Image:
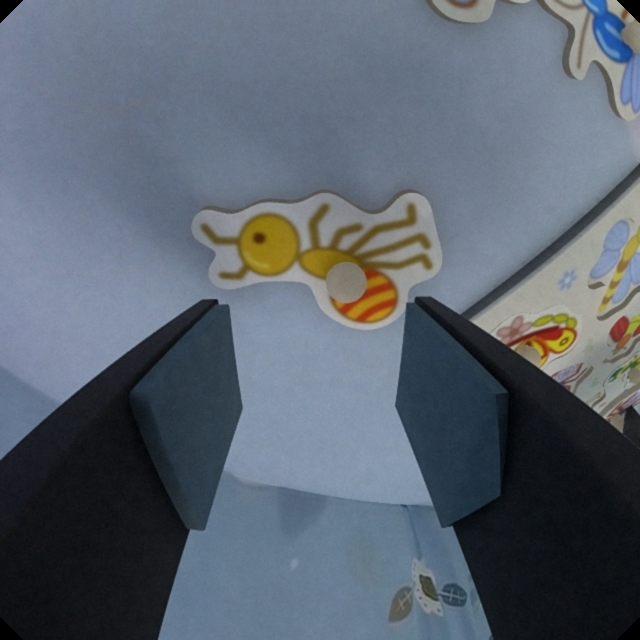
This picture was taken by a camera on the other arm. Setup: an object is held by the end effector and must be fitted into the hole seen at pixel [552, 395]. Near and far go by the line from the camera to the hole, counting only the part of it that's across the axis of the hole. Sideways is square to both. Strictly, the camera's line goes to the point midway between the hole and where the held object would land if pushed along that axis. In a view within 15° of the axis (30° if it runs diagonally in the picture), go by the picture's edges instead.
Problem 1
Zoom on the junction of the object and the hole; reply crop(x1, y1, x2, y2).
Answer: crop(370, 230, 640, 500)
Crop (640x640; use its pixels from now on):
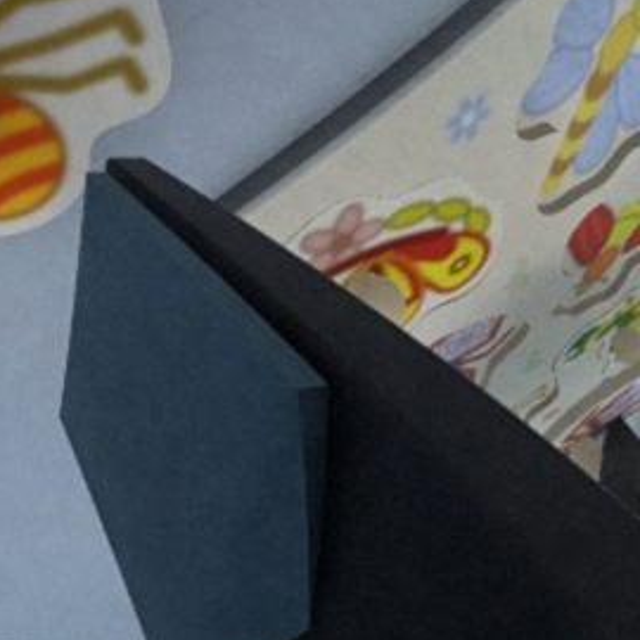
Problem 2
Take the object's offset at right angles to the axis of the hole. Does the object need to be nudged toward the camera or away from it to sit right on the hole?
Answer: Away from it
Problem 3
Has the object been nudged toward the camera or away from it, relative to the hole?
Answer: Toward it
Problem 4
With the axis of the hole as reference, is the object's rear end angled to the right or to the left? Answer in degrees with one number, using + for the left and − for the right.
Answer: 1
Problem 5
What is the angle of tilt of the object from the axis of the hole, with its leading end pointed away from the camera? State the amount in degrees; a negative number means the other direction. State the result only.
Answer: 0
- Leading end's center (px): (572, 435)
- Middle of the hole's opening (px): (431, 392)
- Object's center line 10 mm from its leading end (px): (587, 468)
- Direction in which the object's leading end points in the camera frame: [-0.02, -0.69, 0.73]
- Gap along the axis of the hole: 35.3 mm
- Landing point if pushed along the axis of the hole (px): (513, 328)
